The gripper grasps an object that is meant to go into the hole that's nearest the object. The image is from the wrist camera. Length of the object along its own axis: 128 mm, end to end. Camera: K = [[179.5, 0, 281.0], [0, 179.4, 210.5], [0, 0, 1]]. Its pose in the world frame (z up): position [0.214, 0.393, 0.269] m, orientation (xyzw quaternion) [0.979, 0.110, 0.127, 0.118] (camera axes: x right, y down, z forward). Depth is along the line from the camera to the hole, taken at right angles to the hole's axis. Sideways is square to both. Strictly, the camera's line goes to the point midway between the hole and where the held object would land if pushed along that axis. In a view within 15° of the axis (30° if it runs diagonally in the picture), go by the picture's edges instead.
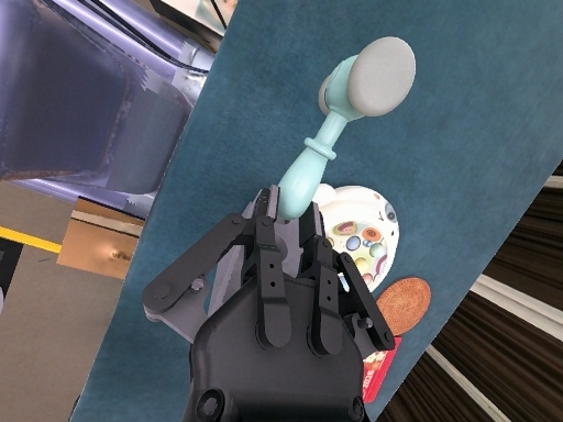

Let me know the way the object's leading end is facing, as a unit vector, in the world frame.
[-0.19, -0.95, -0.24]
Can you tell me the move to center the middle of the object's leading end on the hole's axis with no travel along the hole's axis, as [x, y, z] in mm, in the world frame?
[8.7, -6.9, 7.4]
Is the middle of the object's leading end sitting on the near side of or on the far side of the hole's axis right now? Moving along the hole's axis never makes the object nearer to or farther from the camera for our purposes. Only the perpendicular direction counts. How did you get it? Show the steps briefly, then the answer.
Leading end at x=280, y=217, hole at x=272, y=246
Gap along the axis ≈ 34.0 mm
Pushed straight in, it lands at x=264, y=236
Its miss has a component of 2.4 px to the far side
Scale that way ≈ 0.76 px/mm
Offset = 2.4 / 0.76 = 3.2 mm
Final answer: Far side
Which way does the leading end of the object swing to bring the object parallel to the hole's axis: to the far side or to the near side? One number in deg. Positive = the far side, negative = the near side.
17
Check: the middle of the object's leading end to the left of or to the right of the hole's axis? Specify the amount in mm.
Left, 13.0 mm
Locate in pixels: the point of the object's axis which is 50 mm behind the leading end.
x=309, y=167
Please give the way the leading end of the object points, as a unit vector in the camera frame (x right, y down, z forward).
[-0.47, 0.81, 0.36]
